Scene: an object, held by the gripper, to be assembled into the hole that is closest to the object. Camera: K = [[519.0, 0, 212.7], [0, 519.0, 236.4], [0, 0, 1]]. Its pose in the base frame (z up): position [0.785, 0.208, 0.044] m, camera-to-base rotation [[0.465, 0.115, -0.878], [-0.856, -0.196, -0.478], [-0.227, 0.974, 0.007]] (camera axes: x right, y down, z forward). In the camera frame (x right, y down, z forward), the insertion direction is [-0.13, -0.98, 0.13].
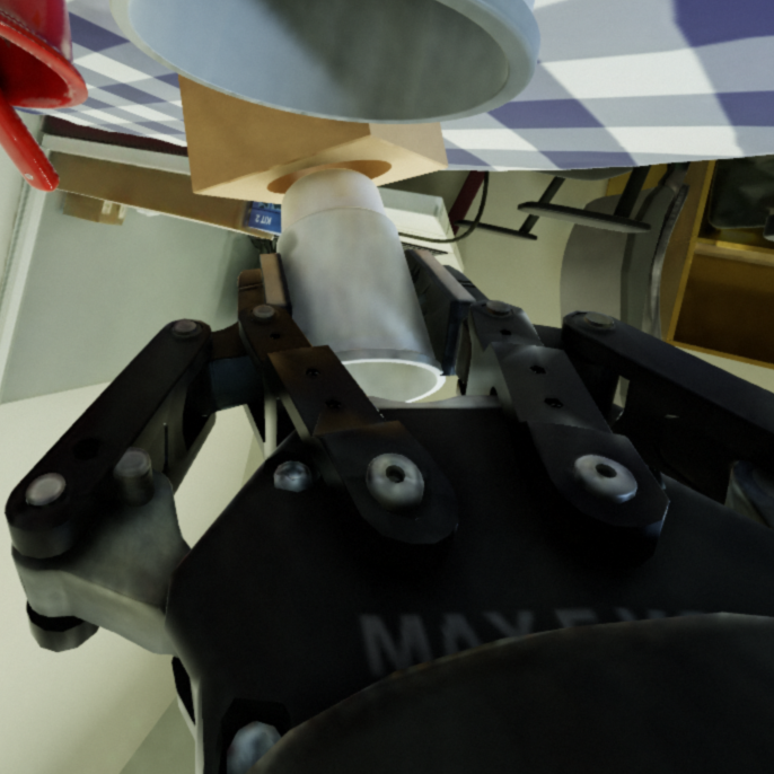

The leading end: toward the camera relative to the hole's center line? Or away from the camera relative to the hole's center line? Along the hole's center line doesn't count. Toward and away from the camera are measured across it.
Toward
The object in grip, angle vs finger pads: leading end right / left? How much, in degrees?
Left, 1 deg
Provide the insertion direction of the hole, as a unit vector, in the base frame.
[-0.29, 0.24, -0.93]
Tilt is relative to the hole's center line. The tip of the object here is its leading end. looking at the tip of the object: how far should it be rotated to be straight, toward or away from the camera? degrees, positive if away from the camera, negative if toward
-27°
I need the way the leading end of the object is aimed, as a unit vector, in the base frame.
[-0.59, -0.10, -0.80]
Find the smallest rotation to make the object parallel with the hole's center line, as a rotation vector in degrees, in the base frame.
[17, -19, -10]
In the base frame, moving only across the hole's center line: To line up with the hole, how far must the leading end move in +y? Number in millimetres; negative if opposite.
-4.6
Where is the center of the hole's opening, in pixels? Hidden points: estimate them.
(327, 178)
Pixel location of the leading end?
(327, 193)
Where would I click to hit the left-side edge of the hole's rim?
(267, 189)
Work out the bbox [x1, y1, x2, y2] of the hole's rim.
[267, 159, 391, 194]
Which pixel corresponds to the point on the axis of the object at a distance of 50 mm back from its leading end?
(348, 325)
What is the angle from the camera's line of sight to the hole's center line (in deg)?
78 deg
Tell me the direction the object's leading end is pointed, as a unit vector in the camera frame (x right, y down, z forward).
[0.00, -0.83, 0.56]
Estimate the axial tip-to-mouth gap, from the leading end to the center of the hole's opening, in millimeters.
6.4 mm
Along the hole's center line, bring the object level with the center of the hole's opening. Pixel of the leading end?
(325, 175)
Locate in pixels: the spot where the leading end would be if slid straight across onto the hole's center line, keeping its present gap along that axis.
(330, 195)
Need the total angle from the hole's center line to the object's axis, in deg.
27 deg
